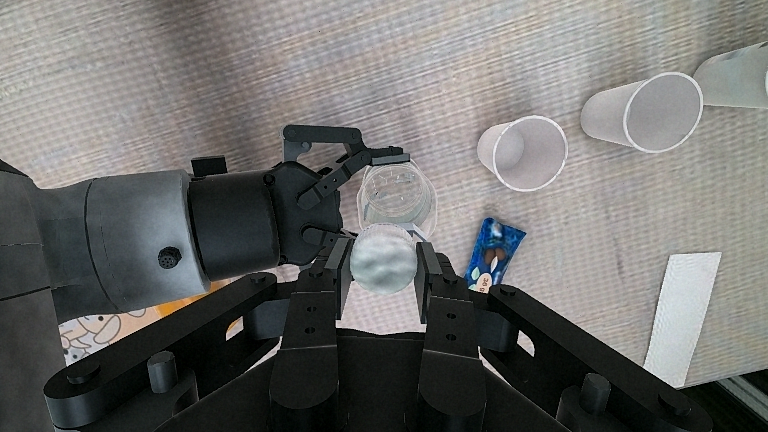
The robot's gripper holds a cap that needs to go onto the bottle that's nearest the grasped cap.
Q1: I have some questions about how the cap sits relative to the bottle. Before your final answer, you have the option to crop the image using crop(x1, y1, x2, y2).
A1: crop(320, 170, 490, 340)
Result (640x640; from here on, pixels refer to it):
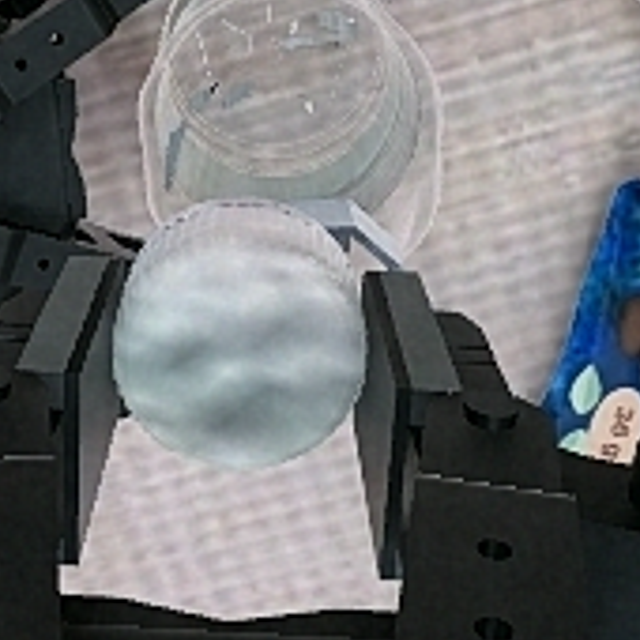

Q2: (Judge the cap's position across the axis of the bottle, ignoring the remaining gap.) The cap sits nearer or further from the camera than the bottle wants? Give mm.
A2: Nearer, 4.0 mm.

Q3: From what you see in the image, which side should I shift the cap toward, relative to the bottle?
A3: The right

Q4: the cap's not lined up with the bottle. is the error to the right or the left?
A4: to the left

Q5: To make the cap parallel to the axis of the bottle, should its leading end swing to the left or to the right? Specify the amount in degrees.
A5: 2° left
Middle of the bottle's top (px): (321, 310)
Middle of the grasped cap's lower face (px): (241, 306)
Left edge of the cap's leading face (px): (126, 315)
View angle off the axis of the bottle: 23°
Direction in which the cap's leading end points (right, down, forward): [0.02, -0.29, 0.96]
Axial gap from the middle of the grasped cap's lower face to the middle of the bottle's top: 5.6 mm
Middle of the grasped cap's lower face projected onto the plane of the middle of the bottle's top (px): (241, 290)
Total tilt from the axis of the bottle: 2°
